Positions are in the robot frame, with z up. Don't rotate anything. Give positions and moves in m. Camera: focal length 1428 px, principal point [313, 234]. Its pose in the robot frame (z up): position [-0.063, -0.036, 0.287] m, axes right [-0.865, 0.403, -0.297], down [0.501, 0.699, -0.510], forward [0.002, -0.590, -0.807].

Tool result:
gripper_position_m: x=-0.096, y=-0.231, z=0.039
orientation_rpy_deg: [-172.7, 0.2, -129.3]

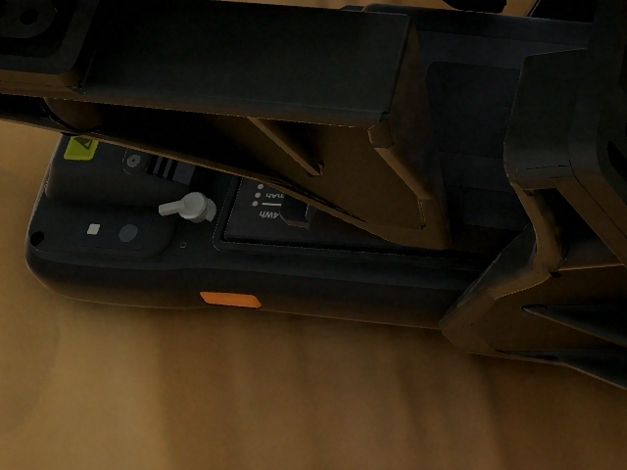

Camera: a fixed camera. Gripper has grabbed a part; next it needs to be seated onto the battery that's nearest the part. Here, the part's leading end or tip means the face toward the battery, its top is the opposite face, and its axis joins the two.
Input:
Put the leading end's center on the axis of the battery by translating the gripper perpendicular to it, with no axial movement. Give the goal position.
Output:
x=-0.073, y=-0.251, z=0.039
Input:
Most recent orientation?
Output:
[-172.7, 0.2, -129.3]
